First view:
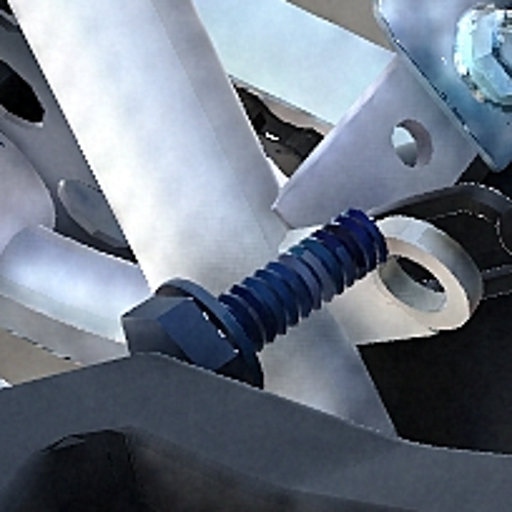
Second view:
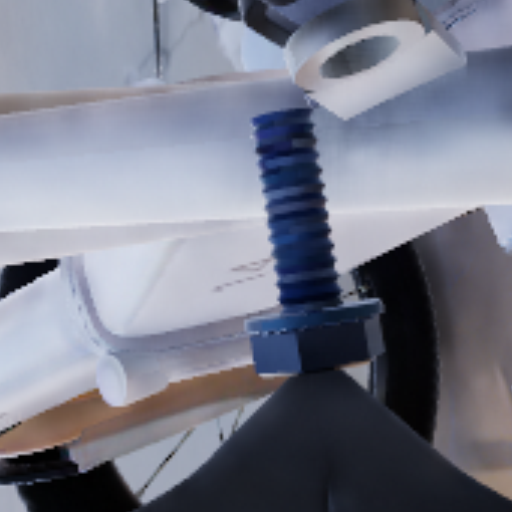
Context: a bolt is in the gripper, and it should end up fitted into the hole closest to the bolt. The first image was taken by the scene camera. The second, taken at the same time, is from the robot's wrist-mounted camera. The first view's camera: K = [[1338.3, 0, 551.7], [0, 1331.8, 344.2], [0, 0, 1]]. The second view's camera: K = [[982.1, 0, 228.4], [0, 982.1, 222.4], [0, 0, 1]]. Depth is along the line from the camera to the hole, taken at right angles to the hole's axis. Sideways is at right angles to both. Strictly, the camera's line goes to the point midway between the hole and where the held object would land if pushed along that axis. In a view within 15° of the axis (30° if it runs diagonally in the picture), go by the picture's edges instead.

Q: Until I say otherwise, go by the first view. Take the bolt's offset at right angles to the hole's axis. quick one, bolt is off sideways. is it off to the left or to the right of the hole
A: to the left
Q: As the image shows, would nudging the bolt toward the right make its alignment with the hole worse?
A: No
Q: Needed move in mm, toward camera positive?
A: -5.5 mm
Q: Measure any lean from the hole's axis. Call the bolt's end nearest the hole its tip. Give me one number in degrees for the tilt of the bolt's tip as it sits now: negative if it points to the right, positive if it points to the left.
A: -14°
